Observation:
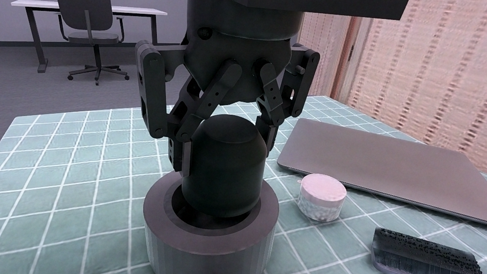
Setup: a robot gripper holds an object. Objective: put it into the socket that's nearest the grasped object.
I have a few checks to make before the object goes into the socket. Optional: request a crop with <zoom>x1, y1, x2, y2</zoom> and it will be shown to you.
<zoom>100, 90, 270, 260</zoom>
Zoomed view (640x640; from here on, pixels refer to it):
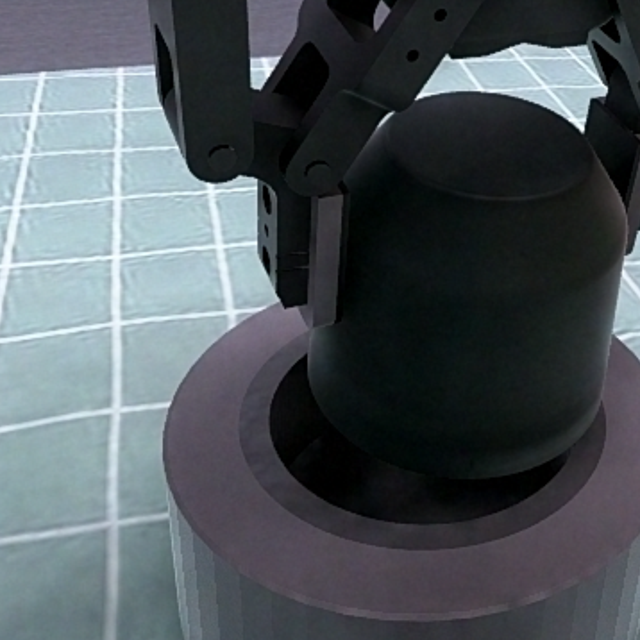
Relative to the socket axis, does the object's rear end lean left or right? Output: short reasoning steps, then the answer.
Bottom at (458, 361)
50 mm back along its center line: (480, 202)
If it were straight, that would be at (469, 190)
The difference has a component of 11.1 px right
At about 4.29 px/mm, that's 11.1 / 4.29 = 2.6 mm
Its rear end leans asin(2.6 / 50) = 3° that way, so its bottom points left
Answer: right
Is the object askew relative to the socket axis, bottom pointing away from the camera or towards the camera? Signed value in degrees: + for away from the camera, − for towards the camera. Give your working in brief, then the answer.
Bottom at (458, 361)
50 mm back along its center line: (480, 202)
If it were straight, that would be at (469, 190)
The difference has a component of 9.8 px towards the camera
At about 2.05 px/mm, that's 9.8 / 2.05 = 4.8 mm
Its rear end leans asin(4.8 / 50) = 6° that way, so its bottom points away from the camera
Answer: +6
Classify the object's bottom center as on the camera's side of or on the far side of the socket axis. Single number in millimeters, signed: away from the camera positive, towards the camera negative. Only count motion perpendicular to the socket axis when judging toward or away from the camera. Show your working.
Bottom at (458, 361), socket at (426, 407)
Gap along the axis ≈ 7.1 mm
Pushed straight in, it lands at (457, 383)
Its miss has a component of 25.5 px away from the camera
Scale that way ≈ 2.55 px/mm
Offset = 25.5 / 2.55 = 10.0 mm
Answer: +10.0
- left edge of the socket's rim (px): (271, 401)
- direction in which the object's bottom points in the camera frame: [-0.15, 0.83, 0.53]
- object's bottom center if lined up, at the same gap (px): (427, 385)
